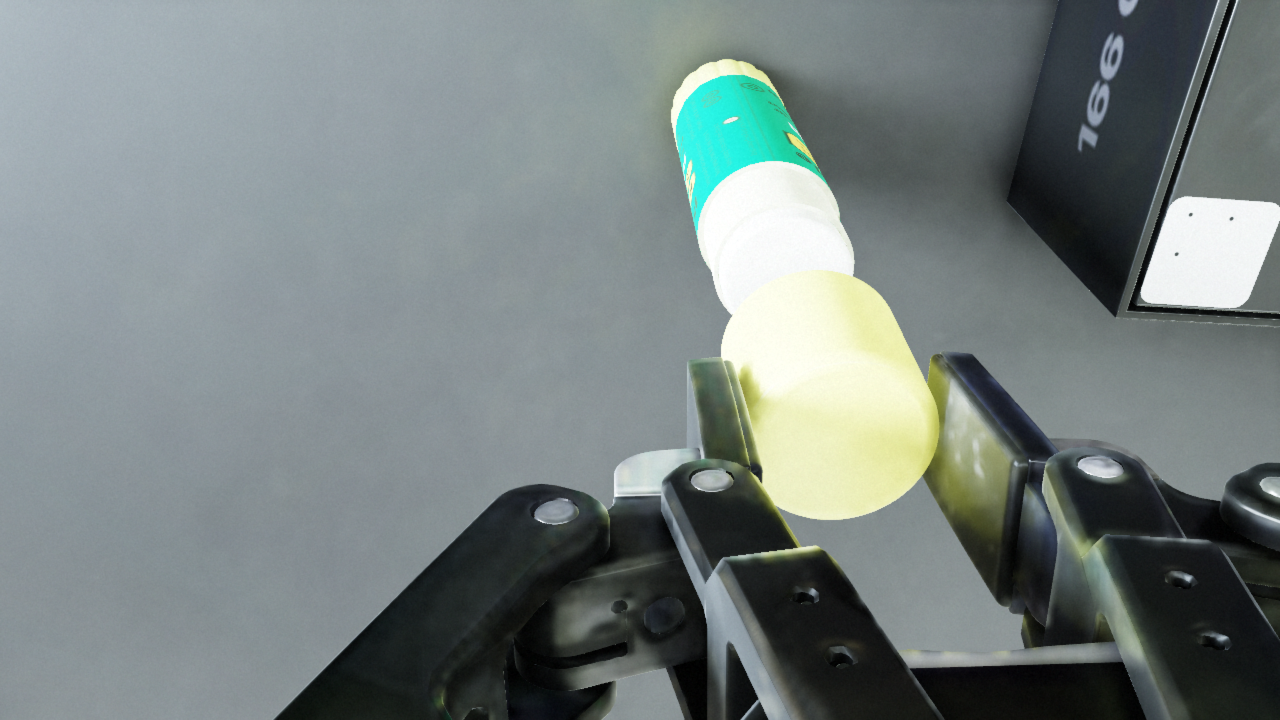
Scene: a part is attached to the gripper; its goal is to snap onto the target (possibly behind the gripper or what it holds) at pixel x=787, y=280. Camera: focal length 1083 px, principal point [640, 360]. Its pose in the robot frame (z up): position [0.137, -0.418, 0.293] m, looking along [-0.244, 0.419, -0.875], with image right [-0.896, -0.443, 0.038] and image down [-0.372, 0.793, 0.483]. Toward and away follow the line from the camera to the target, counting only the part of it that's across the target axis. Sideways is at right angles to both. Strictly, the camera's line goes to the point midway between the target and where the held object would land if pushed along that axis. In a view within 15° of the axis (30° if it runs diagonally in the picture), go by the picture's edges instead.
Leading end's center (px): [809, 349]
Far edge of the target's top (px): [808, 334]
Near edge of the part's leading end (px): [781, 275]
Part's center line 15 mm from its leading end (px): [824, 395]
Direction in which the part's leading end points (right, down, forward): [-0.03, -0.50, 0.87]
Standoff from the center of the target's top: 19.3 mm
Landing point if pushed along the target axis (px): [791, 301]
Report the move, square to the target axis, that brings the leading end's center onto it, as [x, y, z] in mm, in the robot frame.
[2.8, -3.5, 0.0]
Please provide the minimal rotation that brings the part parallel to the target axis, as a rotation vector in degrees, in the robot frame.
[1, 0, 0]
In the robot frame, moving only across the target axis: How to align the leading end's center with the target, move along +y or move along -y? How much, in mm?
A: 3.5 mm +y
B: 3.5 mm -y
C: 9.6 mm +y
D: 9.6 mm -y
B
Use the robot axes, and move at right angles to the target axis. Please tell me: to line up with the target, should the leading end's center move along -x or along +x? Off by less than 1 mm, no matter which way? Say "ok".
+x
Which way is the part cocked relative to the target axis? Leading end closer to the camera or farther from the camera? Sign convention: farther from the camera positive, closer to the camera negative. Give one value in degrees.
-1
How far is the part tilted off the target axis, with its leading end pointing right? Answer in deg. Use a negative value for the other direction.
1
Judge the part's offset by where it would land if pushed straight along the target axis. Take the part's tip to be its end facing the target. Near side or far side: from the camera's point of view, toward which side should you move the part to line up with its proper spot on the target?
Near side
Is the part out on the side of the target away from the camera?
Yes
